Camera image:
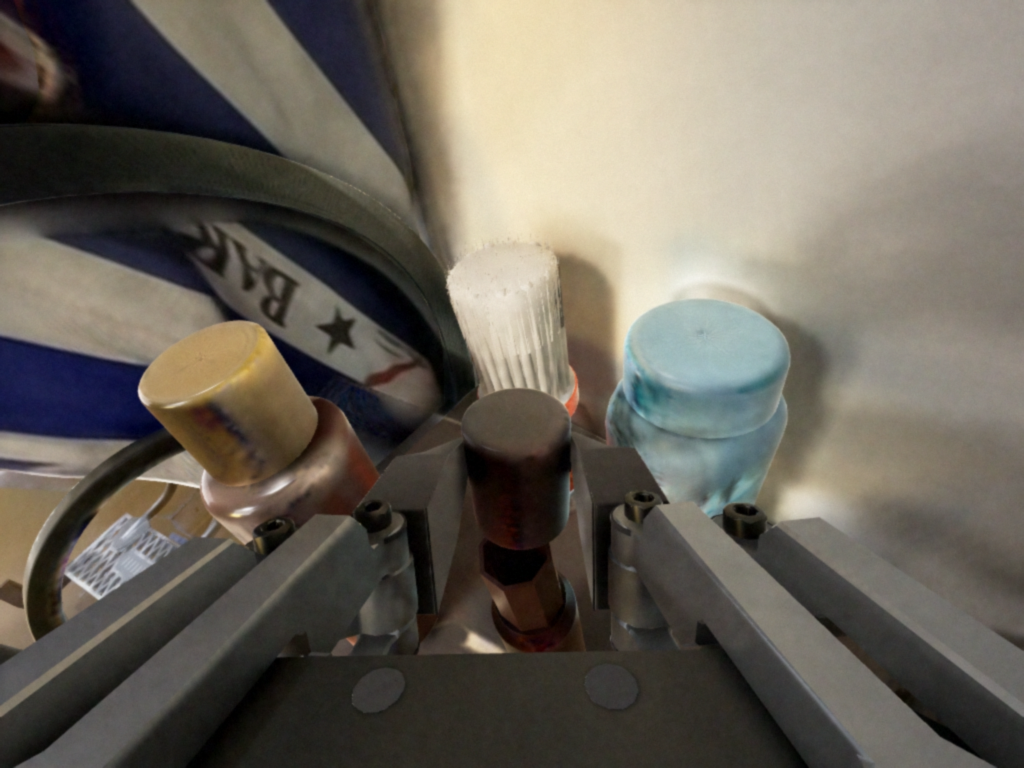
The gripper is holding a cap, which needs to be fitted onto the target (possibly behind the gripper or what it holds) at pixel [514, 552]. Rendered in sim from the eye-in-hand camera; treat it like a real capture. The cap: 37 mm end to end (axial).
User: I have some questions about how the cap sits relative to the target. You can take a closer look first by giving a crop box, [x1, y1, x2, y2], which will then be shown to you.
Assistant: [430, 360, 690, 620]
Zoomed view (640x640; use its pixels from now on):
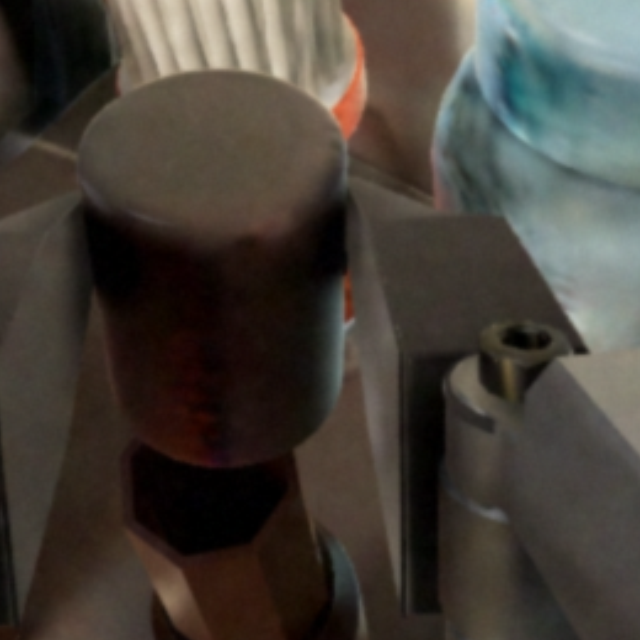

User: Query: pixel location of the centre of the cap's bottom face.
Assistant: [226, 369]

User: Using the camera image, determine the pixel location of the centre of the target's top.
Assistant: [207, 472]

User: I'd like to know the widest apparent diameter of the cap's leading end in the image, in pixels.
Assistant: 232 px

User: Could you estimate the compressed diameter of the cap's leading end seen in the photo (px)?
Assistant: 183 px

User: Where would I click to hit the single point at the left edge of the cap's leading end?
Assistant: [112, 398]

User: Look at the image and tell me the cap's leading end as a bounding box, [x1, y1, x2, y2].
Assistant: [111, 285, 342, 469]

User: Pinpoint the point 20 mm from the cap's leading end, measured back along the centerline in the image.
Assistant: [215, 253]

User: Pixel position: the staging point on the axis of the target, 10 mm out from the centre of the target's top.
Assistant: [193, 433]

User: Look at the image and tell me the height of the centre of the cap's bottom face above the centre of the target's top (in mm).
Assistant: 10.0 mm

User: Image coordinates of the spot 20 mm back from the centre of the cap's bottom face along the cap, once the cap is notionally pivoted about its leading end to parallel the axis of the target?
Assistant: [197, 275]

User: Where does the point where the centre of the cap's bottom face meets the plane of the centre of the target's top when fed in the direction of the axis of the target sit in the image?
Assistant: [238, 409]

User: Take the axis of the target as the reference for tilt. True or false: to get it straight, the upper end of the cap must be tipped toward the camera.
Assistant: True

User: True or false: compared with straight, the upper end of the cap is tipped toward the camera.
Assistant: False

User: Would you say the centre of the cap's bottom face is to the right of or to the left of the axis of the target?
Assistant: Right

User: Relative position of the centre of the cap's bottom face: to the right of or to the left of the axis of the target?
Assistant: Right

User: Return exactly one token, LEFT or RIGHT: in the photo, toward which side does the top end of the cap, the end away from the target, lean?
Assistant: RIGHT

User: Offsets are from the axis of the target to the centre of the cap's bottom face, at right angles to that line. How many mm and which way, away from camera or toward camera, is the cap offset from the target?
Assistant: 6.9 mm away from the camera.

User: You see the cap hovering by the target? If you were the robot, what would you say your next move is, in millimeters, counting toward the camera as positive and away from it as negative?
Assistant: +6.9 mm

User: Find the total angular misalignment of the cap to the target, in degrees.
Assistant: 11 deg
